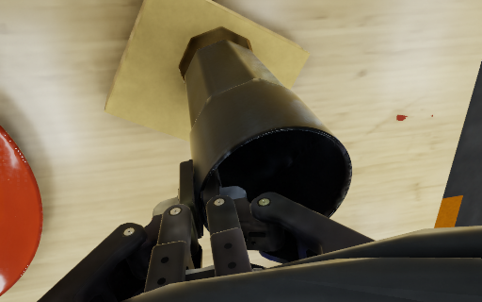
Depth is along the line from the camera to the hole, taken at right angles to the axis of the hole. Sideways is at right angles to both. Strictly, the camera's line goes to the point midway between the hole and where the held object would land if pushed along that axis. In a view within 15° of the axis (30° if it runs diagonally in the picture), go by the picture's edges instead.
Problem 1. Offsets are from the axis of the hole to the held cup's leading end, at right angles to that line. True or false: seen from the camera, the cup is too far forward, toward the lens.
False
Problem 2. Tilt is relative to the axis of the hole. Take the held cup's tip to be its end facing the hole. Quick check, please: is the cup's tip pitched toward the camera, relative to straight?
Yes
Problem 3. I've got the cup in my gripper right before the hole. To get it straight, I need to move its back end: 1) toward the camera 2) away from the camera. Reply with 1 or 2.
1
